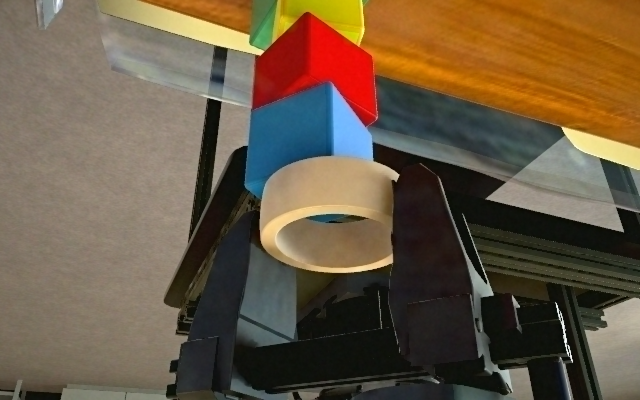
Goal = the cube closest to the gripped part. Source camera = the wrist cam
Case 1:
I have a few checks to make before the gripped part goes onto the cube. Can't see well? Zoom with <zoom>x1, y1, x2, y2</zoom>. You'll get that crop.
<zoom>90, 0, 440, 350</zoom>
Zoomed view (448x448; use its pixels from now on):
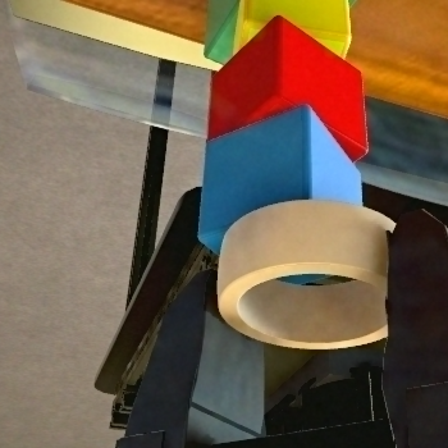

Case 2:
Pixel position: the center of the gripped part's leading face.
(315, 250)

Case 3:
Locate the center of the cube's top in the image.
(284, 255)

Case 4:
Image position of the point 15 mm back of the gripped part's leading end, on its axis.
(315, 312)

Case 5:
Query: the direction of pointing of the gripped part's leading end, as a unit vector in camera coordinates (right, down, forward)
[0.01, -0.86, 0.51]

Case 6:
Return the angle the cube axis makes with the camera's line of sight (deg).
59°

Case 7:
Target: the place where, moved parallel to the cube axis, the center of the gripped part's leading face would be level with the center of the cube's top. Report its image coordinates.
(315, 240)

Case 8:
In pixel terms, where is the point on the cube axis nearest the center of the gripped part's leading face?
(284, 265)

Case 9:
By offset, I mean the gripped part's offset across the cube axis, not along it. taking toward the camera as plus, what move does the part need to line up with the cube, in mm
-6 mm

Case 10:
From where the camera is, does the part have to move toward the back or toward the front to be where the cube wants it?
back

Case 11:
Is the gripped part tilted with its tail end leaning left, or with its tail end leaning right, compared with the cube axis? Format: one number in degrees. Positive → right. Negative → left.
-1

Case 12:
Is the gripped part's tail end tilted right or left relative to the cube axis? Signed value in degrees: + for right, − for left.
-1

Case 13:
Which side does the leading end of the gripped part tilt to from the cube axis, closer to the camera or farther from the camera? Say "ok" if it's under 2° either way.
ok

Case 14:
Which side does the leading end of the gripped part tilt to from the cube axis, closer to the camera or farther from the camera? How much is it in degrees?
0°

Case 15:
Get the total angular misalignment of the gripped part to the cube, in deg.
1°
